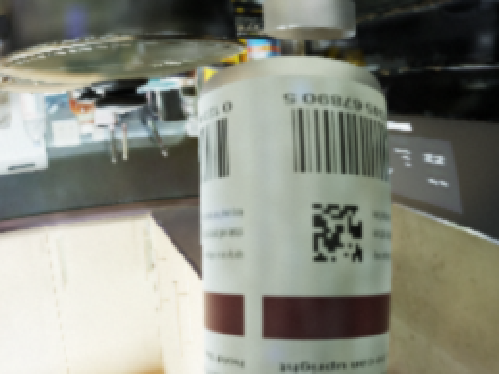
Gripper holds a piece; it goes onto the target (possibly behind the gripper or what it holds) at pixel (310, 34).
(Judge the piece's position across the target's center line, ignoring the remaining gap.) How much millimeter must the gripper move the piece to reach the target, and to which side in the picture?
6 mm to the right
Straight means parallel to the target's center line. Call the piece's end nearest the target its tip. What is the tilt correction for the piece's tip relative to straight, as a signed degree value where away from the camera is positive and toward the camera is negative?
-15°
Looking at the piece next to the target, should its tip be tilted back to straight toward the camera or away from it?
Its tip should be tilted back toward the camera.
